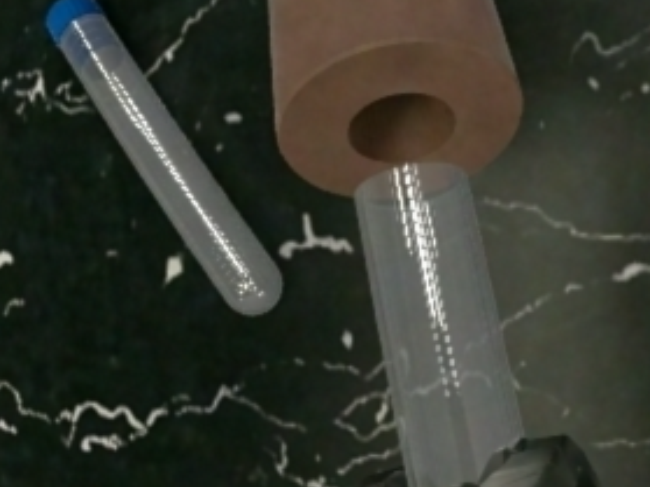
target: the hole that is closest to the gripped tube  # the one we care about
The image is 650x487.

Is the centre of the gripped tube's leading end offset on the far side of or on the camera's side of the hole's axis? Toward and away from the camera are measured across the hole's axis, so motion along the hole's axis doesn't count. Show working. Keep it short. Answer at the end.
Leading end at [410, 186], hole at [401, 129]
Gap along the axis ≈ 11.4 mm
Pushed straight in, it lands at [395, 105]
Its miss has a component of 24.2 px towards the camera
Scale that way ≈ 5.39 px/mm
Offset = 24.2 / 5.39 = 4.5 mm
Final answer: camera's side
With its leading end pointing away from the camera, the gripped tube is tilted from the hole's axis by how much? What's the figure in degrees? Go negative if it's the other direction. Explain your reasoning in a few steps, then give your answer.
If it were straight, the gripped tube would be seen about 56° from end-on
It's seen about 68° from end-on
Its rear end leans 68 - 56 = 12° away from the camera, so its leading end points towards the camera
Final answer: -12
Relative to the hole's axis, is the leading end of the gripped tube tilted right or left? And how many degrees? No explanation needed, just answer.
1° left
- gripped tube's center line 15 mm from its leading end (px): [438, 322]
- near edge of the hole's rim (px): [395, 94]
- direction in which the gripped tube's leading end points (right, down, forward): [-0.20, -0.92, 0.33]
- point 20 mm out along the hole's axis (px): [429, 276]
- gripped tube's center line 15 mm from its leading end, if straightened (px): [434, 312]
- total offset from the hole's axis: 4.5 mm
